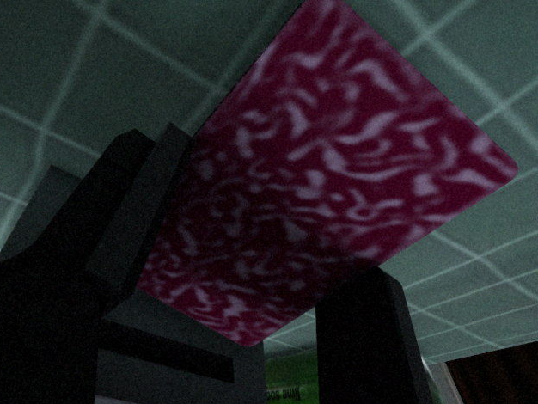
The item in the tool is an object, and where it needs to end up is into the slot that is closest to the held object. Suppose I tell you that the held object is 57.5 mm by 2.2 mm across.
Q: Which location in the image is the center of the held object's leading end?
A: [172, 306]

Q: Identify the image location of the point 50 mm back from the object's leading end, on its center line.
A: [286, 208]

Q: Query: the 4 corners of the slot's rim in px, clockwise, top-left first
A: [75, 310], [233, 358], [234, 384], [65, 339]

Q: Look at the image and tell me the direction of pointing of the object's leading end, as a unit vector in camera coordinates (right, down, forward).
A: [-0.59, 0.67, 0.45]

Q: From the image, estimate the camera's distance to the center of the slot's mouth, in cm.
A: 12.7 cm

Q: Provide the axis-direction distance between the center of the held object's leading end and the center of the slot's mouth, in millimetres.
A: 18.1 mm

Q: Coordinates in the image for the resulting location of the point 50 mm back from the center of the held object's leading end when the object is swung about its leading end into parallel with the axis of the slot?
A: [295, 235]

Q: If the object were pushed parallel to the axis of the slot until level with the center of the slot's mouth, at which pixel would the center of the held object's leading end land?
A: [143, 323]

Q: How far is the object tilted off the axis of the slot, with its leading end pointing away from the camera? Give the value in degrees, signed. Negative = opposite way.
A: -4.3

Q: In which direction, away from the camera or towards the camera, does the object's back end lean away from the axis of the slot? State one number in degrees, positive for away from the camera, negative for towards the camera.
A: +4.3

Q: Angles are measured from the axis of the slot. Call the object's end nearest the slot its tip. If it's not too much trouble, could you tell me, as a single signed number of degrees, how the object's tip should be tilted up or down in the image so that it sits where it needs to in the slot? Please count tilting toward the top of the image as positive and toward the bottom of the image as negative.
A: +7.6°

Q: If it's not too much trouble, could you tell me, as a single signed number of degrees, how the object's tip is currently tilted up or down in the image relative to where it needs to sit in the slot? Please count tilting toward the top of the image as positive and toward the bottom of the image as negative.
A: -7.6°

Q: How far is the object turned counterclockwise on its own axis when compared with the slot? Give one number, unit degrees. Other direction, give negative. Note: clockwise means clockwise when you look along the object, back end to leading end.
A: -10.5

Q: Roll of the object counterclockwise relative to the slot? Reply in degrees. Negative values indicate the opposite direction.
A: -10.5

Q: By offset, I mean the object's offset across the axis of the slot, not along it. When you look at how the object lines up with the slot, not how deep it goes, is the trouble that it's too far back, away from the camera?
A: No

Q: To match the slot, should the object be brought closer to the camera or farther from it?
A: Farther
